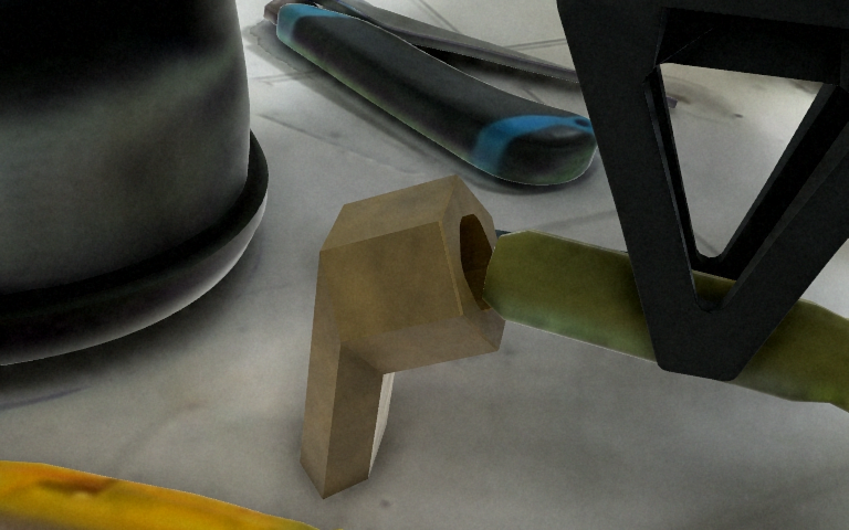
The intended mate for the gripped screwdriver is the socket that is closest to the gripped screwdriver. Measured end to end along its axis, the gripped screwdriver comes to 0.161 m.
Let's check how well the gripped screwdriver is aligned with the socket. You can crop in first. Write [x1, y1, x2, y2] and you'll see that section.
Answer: [430, 150, 660, 380]
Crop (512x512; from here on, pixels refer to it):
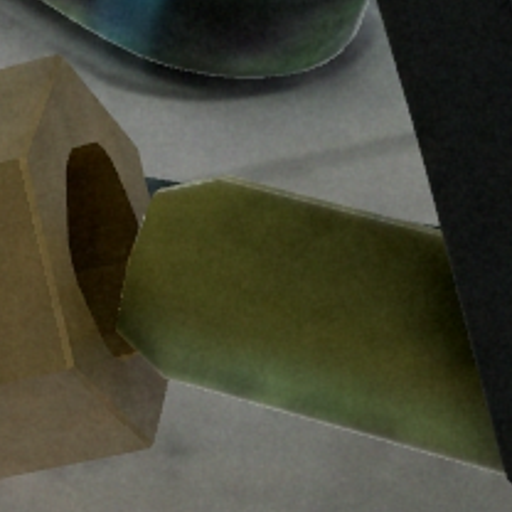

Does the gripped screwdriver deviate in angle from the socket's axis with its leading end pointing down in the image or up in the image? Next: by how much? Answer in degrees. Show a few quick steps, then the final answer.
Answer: Leading end at (128, 256)
20 mm back along its center line: (342, 316)
If it were straight, that would be at (338, 207)
The difference has a component of 108.2 px down in the image
At about 11.24 px/mm, that's 108.2 / 11.24 = 9.6 mm
Its rear end leans asin(9.6 / 20) = 29° that way, so its leading end points up in the image
Answer: up, 29 degrees

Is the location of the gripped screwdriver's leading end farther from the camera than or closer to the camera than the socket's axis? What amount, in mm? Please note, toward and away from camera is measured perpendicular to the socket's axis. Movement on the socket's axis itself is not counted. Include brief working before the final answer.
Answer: Leading end at (128, 256), socket at (108, 249)
Gap along the axis ≈ 2.9 mm
Pushed straight in, it lands at (99, 263)
Its miss has a component of 12.3 px closer to the camera
Scale that way ≈ 3.51 px/mm
Offset = 12.3 / 3.51 = 3.5 mm
Answer: closer, 3.5 mm

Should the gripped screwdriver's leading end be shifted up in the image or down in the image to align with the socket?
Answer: up

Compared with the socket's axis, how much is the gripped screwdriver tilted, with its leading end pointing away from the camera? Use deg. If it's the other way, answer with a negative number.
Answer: -12

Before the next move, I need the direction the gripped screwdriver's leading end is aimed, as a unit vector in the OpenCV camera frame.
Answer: [-0.95, -0.27, 0.15]

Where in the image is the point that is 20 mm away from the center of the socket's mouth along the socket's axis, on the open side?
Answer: (313, 200)

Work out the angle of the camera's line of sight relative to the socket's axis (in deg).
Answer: 71 degrees

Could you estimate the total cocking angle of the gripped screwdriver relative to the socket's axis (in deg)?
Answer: 31 degrees
